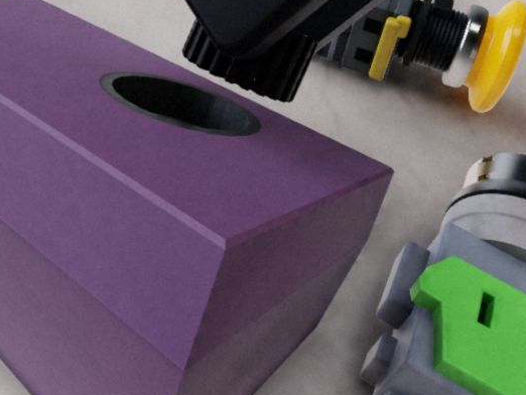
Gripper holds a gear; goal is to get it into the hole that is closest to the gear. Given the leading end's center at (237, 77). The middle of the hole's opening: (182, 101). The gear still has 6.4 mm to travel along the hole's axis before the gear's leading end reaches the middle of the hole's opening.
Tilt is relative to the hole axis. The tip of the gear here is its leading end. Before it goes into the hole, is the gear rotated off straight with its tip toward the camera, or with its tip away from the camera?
It's rotated with its tip toward the camera.
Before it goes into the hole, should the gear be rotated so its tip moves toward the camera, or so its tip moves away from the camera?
It should be rotated so its tip moves away from the camera.
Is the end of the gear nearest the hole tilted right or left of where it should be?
left
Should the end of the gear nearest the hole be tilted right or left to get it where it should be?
right
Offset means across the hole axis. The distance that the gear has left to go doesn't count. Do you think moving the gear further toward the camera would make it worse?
No
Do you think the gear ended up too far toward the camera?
No
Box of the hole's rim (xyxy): [111, 75, 249, 130]
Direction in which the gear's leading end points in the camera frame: [-0.40, 0.91, 0.10]
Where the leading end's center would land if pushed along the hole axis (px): (226, 110)
